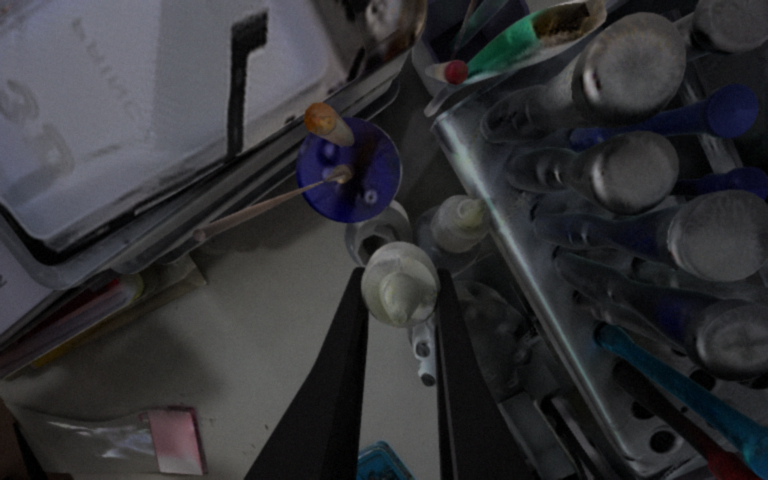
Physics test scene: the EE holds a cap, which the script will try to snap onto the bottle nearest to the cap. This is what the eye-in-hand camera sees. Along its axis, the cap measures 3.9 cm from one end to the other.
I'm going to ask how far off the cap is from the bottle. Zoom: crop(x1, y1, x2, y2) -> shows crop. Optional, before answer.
crop(290, 170, 500, 380)
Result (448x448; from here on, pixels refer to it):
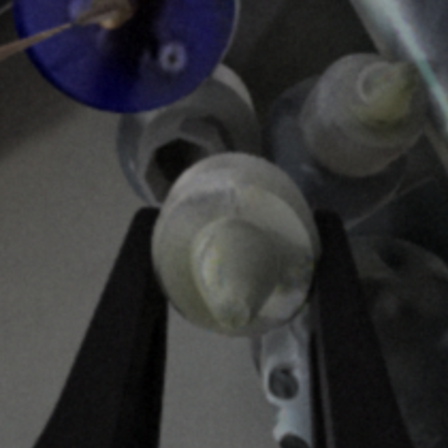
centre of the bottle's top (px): [181, 175]
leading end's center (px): [235, 224]
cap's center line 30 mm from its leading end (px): [229, 281]
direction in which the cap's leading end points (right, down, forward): [0.07, -0.13, 0.99]
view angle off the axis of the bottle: 14 degrees

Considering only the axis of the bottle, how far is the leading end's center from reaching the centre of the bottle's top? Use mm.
Hard to tell when looking along the axis: roughly 34 to 50 mm. A side view would settle it.
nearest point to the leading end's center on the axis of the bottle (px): [161, 231]
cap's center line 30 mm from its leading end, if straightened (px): [233, 300]

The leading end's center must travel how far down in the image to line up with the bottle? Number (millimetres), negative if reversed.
1.4

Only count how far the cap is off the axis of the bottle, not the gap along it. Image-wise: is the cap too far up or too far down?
Too far up

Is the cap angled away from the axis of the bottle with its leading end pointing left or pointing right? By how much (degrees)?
right, 1 degree

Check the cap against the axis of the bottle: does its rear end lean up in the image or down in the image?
up

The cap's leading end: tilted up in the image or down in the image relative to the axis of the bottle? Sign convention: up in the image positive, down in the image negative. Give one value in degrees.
-4
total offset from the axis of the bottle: 11.6 mm
